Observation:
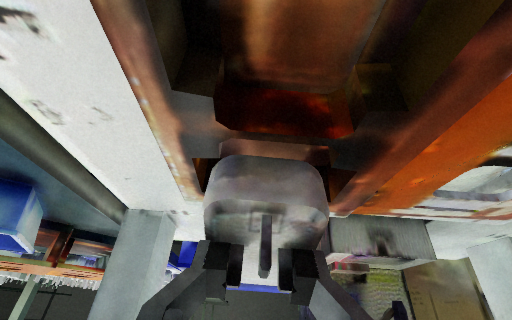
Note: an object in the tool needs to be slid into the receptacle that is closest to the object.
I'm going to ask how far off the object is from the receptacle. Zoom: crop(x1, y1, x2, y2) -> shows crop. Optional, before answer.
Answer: crop(70, 30, 360, 320)
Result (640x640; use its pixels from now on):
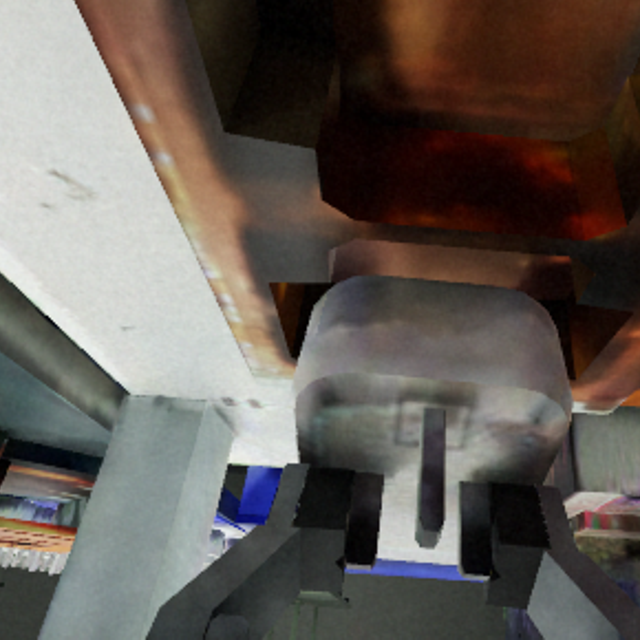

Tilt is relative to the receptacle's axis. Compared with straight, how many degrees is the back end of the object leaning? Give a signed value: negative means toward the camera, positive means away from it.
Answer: -17°

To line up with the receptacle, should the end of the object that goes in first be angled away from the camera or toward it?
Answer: toward

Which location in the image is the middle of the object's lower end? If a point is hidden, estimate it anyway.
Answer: (423, 386)

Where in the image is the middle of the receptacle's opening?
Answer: (441, 338)

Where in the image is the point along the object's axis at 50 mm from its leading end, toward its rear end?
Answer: (414, 589)

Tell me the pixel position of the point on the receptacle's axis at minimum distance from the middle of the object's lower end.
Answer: (440, 388)

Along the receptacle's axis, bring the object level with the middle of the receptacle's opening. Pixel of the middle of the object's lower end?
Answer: (425, 335)

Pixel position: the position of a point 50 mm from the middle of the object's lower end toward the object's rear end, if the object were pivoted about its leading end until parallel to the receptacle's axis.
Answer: (413, 604)

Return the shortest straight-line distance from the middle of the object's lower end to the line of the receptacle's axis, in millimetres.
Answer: 4.8 mm
